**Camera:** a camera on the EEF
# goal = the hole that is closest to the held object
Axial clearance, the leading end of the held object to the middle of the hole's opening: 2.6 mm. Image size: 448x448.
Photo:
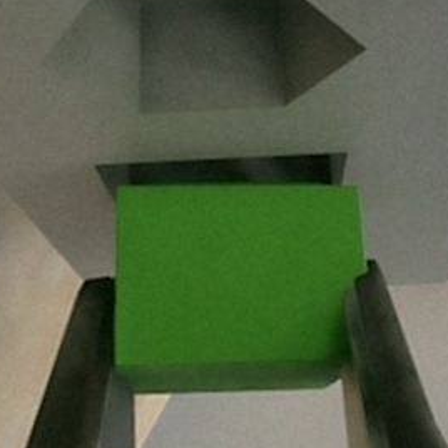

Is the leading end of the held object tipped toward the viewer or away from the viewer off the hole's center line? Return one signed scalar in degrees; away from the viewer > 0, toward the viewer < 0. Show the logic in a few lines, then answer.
Leading end at (226, 209)
20 mm back along its center line: (232, 350)
If it were straight, that would be at (231, 350)
The difference has a component of 0.2 px toward the viewer
At about 1.07 px/mm, that's 0.2 / 1.07 = 0.2 mm
Its tail end leans asin(0.2 / 20) = 1° that way, so its leading end points away from the viewer
Answer: +1
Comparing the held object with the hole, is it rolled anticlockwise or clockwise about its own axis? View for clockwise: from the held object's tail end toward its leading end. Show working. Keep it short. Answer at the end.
Across its leading end, its midline runs from (135, 210) to (316, 209)
Matched to the hole, that would run from (136, 214) to (317, 204)
So it's rolled about 9° clockwise
Answer: clockwise
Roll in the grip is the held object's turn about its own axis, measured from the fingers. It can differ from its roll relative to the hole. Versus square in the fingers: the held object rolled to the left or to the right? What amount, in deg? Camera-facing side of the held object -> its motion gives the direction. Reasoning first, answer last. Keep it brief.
Across its leading end, its midline runs from (135, 210) to (316, 209)
Square in the fingers, that would run from (136, 214) to (317, 204)
So it's rolled about 9° to the right
Answer: right, 9 degrees
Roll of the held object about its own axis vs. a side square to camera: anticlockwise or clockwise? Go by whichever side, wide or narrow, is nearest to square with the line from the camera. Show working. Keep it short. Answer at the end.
Across its leading end, its midline runs from (135, 210) to (316, 209)
Square to the camera, that would run from (135, 213) to (317, 206)
So it's rolled about 6° clockwise
Answer: clockwise
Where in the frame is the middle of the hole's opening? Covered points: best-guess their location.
(226, 195)
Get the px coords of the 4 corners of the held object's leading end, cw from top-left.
(137, 180), (334, 180), (300, 233), (133, 234)
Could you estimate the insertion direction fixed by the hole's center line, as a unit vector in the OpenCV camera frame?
[-0.04, -0.93, 0.37]
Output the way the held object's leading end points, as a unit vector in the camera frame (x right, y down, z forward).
[-0.04, -0.93, 0.38]
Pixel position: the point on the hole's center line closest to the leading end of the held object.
(227, 212)
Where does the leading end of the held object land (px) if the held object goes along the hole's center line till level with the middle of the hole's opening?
(226, 192)
